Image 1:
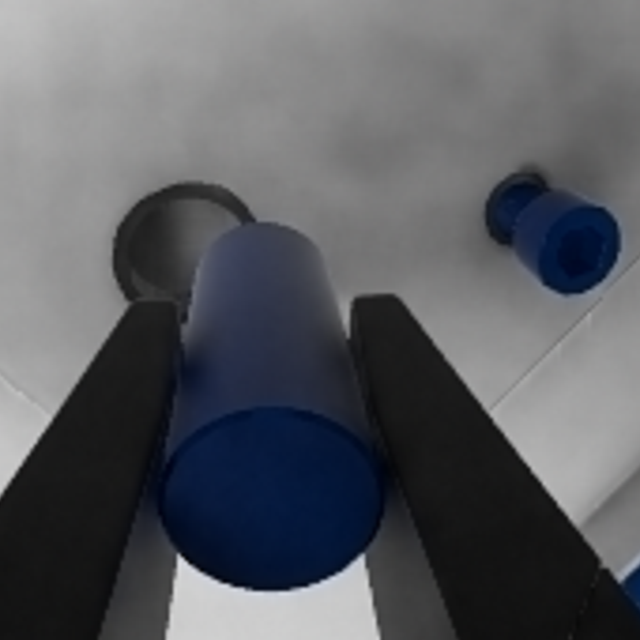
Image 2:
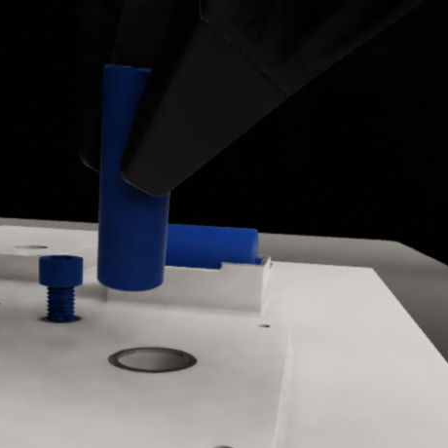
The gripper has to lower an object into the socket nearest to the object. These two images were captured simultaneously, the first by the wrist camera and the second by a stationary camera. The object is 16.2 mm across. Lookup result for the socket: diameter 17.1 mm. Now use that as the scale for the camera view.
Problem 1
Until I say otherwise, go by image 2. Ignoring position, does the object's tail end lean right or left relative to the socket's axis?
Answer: Right
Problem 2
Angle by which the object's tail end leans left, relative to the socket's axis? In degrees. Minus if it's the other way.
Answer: -2
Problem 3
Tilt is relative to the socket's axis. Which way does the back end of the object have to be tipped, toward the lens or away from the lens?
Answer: Away from the lens
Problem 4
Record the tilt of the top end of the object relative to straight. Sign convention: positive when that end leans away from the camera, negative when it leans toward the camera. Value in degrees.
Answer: -11°
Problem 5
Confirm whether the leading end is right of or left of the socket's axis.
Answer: Left
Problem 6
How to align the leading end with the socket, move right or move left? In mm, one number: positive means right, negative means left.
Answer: 6.1
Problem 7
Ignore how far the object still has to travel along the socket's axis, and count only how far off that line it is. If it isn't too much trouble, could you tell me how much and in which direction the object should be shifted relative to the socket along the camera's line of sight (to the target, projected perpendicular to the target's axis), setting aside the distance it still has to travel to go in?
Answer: 4.2 mm toward the camera
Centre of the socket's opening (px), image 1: (189, 257)
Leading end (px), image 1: (263, 285)
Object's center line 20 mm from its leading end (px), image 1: (265, 351)
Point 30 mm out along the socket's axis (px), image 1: (221, 357)
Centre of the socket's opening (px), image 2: (153, 358)
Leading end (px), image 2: (130, 280)
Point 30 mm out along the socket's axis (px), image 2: (157, 236)
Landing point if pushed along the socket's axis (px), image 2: (128, 353)
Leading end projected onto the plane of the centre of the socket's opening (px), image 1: (237, 233)
